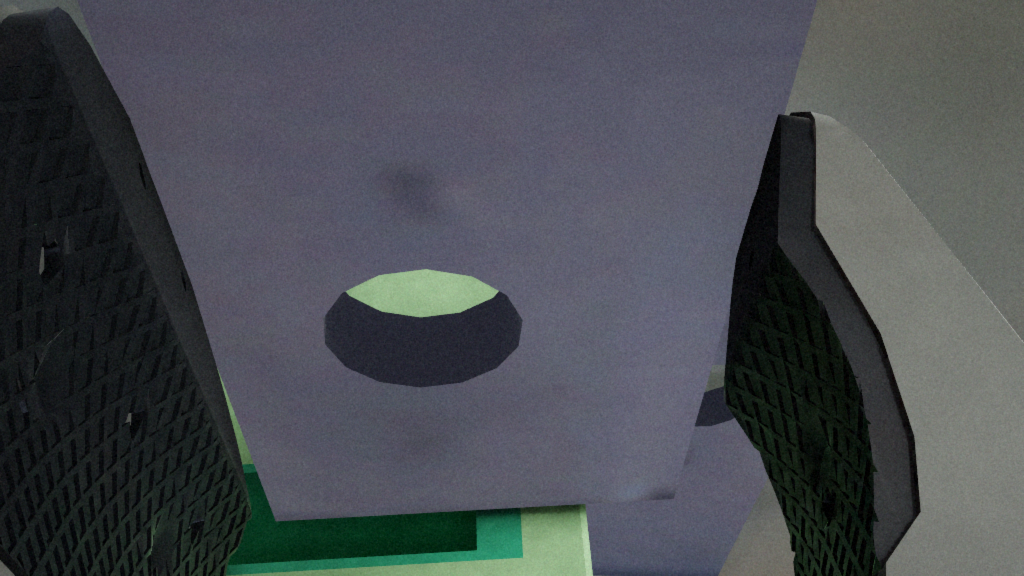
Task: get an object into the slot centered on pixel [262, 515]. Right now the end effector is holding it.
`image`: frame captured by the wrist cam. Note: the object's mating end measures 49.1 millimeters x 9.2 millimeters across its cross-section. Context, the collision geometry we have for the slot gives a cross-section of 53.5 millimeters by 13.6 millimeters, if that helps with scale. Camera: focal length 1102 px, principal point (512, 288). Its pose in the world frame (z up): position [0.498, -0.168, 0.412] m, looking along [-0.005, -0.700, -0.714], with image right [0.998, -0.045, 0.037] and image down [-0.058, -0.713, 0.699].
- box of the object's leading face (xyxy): [275, 433, 674, 521]
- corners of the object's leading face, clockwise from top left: (281, 454), (663, 433), (674, 498), (275, 521)
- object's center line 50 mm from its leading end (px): (448, 203)
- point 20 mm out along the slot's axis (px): (226, 414)
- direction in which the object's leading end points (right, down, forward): [0.02, 0.62, 0.79]
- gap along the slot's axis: 3 mm
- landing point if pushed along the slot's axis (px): (476, 492)

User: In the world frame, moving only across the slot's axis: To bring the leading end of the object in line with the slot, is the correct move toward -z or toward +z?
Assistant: +z

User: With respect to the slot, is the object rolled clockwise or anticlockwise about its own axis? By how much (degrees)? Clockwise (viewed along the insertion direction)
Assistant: anticlockwise, 0.4 degrees

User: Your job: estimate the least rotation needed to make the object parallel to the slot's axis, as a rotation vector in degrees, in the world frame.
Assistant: [-8, 0, 1]

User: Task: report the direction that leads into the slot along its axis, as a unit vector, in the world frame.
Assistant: [0.00, -1.00, 0.00]

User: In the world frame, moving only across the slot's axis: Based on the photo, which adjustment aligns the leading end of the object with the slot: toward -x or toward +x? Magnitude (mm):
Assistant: -x, 27 mm

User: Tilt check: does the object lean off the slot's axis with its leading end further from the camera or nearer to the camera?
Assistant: further

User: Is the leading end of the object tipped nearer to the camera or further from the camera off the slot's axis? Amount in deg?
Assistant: further, 7.6 degrees

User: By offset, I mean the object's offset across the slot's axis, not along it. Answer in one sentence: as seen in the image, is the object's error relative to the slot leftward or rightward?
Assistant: Its error is rightward.

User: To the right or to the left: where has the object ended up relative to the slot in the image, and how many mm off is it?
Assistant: To the right, 26 mm
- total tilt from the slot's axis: 7.6 degrees
